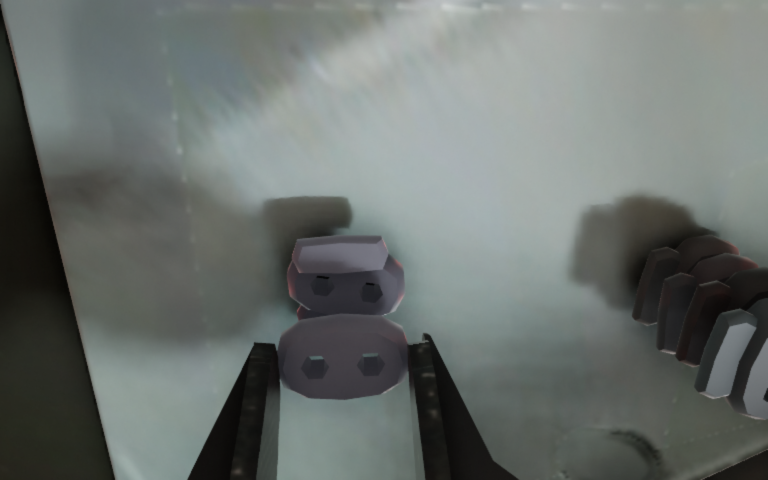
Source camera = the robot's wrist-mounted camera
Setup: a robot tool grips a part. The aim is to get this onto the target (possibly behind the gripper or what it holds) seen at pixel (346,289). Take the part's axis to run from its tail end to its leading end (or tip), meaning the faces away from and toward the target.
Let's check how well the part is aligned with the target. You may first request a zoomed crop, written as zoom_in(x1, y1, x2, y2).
zoom_in(250, 220, 470, 440)
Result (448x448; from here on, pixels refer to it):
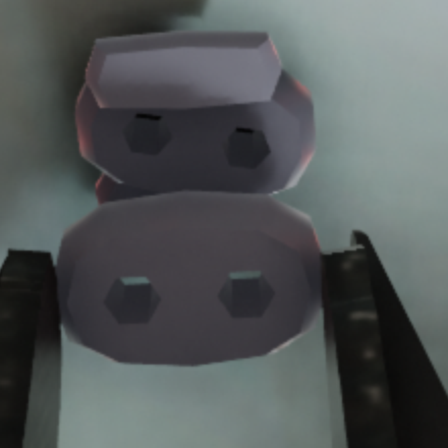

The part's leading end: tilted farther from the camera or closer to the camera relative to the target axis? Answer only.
farther

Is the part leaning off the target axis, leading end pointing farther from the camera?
yes

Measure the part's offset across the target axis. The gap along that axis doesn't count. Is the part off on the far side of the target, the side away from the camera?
Yes
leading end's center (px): (190, 259)
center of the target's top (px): (197, 142)
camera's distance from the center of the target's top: 12.0 cm
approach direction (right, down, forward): [-0.05, -0.40, 0.92]
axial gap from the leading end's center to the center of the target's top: 1.09 cm
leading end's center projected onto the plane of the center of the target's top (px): (191, 193)
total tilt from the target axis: 8 degrees
